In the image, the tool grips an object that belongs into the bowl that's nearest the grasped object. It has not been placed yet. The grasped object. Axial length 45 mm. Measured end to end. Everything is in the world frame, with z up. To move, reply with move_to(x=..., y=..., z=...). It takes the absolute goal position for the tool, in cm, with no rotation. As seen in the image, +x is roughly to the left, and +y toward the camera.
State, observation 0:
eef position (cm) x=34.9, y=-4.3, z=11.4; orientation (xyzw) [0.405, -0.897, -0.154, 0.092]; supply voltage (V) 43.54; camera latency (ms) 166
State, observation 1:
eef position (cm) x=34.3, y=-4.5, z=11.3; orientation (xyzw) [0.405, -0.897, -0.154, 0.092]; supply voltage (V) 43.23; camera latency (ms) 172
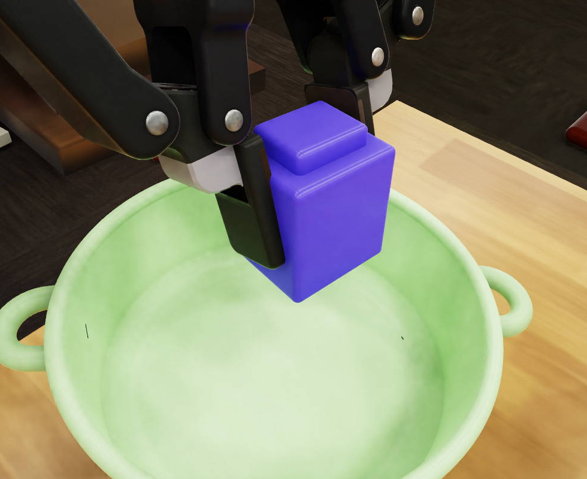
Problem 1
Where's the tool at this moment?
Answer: x=34.3, y=-4.5, z=11.3
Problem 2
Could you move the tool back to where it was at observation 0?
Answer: move_to(x=34.9, y=-4.3, z=11.4)
